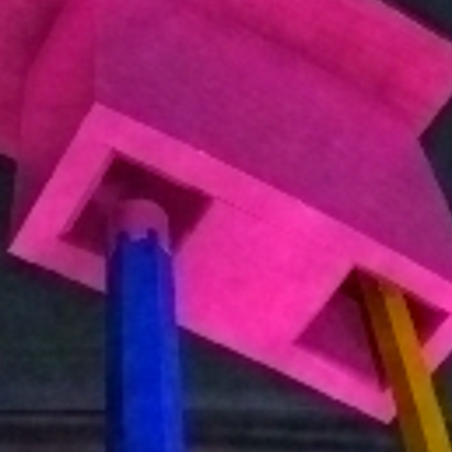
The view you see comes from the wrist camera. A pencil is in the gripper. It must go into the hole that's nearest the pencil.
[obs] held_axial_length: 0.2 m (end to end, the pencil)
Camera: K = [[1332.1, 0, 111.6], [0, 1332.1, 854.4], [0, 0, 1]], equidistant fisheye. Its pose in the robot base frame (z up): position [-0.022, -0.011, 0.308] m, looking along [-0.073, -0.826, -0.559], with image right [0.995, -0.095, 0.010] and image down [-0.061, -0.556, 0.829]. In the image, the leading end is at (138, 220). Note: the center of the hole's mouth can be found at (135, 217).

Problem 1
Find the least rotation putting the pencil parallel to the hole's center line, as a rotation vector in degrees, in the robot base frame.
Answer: [-5, 1, 0]

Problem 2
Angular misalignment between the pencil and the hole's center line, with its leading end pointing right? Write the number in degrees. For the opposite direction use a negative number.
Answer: +1

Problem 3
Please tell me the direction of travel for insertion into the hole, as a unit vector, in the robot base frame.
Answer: [0.00, 0.00, -1.00]

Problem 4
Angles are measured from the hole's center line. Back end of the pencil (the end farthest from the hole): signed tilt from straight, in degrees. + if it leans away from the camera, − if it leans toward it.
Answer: 5°

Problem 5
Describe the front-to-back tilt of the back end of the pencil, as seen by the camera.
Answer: Leaning away from the camera

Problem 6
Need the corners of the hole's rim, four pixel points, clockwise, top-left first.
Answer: (112, 150), (213, 198), (157, 280), (59, 237)

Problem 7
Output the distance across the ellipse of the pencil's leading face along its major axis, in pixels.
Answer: 60

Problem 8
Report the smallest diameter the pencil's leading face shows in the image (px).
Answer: 48

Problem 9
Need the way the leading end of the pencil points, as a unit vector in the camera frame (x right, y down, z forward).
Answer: [0.00, -0.88, 0.48]

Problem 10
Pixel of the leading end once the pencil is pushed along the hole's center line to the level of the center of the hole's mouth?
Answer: (138, 216)

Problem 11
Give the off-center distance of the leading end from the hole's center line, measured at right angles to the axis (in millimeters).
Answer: 0.4
